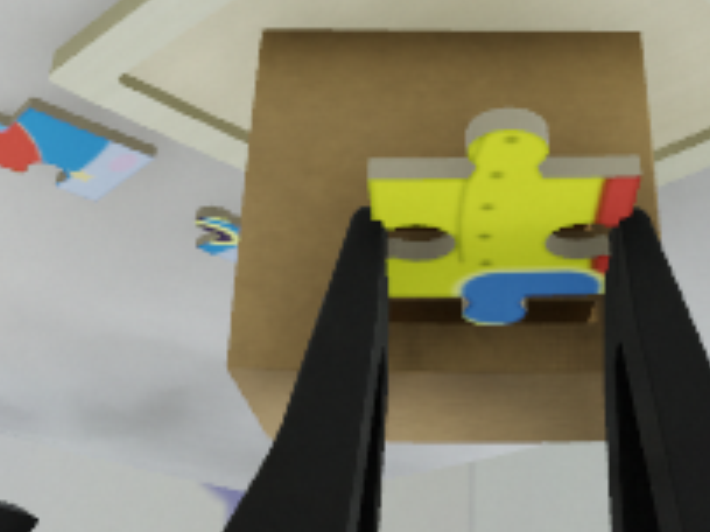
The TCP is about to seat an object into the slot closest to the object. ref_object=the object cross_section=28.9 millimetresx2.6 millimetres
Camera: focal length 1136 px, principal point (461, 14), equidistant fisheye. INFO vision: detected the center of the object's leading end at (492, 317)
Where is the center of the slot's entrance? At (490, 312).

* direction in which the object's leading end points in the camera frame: [-0.01, 0.64, 0.77]
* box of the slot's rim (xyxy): [383, 300, 596, 323]
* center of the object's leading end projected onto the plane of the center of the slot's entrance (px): (491, 330)
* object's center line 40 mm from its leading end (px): (506, 158)
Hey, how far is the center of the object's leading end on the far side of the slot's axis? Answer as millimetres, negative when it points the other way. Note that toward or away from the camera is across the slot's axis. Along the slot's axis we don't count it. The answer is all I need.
-3
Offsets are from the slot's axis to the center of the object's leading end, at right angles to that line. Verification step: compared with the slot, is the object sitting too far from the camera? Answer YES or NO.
NO
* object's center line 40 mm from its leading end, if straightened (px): (506, 183)
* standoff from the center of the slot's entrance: 6 mm
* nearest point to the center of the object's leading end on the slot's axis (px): (491, 298)
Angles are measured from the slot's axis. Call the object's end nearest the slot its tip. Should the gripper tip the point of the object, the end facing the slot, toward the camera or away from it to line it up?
Away from it
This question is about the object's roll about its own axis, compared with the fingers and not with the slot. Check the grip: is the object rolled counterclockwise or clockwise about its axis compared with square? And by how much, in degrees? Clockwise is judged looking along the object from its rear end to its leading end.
counterclockwise, 1°
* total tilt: 4°
